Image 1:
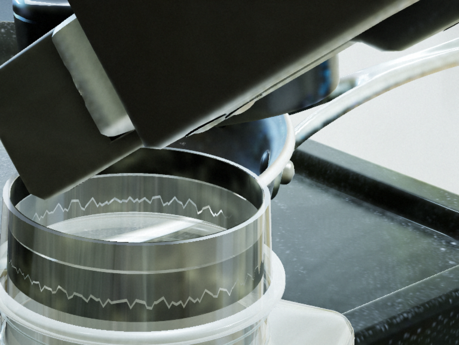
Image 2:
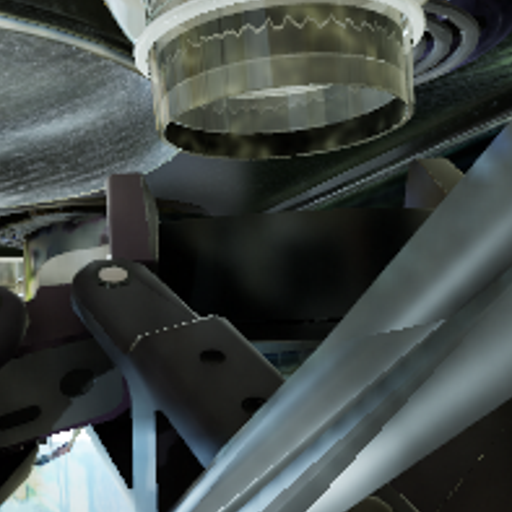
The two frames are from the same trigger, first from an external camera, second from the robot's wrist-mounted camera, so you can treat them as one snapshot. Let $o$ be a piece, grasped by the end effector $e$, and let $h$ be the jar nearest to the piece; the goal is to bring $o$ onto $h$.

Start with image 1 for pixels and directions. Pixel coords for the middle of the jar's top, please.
(137, 190)
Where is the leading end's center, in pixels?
(182, 90)
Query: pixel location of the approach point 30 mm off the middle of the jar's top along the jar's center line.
(140, 29)
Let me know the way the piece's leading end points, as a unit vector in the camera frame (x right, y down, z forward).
[0.06, 0.95, 0.29]
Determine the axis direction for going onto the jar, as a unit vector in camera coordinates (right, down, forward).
[-0.04, 0.93, 0.36]
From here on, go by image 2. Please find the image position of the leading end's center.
(292, 221)
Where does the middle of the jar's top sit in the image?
(282, 126)
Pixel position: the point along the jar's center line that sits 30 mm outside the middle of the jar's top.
(296, 281)
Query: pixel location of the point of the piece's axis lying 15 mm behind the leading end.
(297, 305)
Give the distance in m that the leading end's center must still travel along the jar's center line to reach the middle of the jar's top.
0.020 m
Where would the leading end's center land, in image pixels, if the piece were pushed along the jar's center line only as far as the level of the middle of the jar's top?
(283, 113)
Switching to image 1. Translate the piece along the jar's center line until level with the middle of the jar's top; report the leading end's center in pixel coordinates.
(179, 198)
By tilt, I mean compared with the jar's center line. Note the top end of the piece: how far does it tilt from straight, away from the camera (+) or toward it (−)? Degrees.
4°
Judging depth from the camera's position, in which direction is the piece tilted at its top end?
Away from the camera's position
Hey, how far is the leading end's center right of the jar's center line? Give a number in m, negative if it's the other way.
+0.008
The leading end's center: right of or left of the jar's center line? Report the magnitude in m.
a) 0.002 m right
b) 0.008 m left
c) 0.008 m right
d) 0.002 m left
c
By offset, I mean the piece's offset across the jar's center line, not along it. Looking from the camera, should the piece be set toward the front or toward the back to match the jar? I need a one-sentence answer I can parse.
It should be set toward the back.
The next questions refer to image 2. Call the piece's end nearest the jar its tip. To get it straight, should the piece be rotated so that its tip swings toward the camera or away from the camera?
Away from the camera
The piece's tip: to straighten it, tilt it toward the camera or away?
Away, by 7°.
